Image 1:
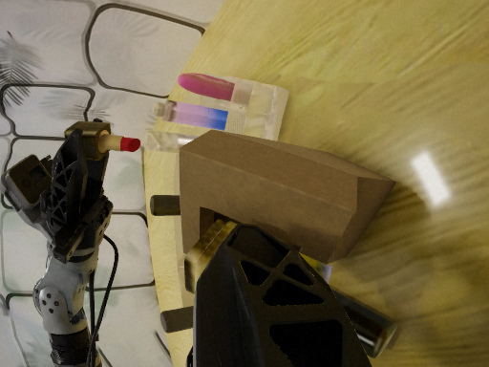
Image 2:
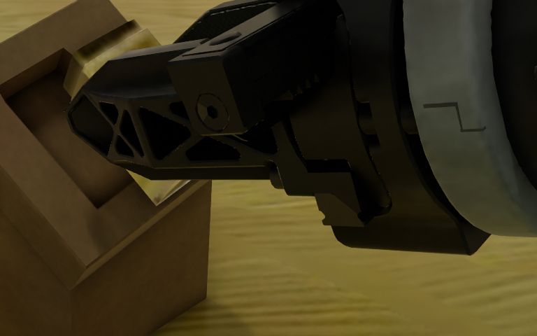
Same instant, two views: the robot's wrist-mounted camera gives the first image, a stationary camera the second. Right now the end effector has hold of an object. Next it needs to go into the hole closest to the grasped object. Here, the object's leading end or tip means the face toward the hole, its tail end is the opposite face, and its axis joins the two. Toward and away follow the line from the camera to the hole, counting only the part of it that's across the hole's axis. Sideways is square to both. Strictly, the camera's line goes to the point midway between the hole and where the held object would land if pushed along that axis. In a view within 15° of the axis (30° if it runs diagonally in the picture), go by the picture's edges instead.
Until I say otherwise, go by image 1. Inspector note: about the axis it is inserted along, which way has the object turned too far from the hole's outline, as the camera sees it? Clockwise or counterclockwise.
clockwise
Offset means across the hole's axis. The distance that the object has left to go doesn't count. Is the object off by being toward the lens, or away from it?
Toward the lens, 10 mm.
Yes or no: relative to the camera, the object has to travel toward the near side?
No
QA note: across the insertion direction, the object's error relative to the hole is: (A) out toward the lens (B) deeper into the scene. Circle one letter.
A
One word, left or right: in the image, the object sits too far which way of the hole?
right
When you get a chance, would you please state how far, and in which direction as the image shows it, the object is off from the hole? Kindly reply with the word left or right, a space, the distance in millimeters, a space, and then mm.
right 10 mm
